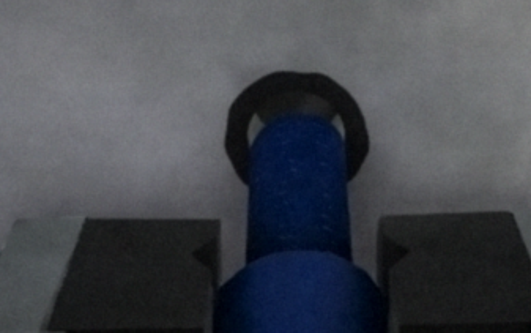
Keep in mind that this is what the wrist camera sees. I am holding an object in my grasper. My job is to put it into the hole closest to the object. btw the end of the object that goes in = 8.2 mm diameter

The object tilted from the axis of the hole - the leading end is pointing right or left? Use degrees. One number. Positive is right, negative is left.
-1

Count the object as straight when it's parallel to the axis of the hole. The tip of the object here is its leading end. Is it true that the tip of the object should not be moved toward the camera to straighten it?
Yes

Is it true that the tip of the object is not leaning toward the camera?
No

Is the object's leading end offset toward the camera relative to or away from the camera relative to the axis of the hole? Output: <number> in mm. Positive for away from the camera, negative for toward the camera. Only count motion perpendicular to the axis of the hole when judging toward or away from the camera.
0
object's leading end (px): (297, 148)
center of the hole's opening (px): (296, 137)
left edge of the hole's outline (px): (246, 137)
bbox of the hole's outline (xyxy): [247, 91, 344, 183]
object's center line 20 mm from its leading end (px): (299, 319)
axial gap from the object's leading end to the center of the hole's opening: 3 mm
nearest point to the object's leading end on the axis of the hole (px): (295, 153)
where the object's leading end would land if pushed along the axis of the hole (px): (297, 132)
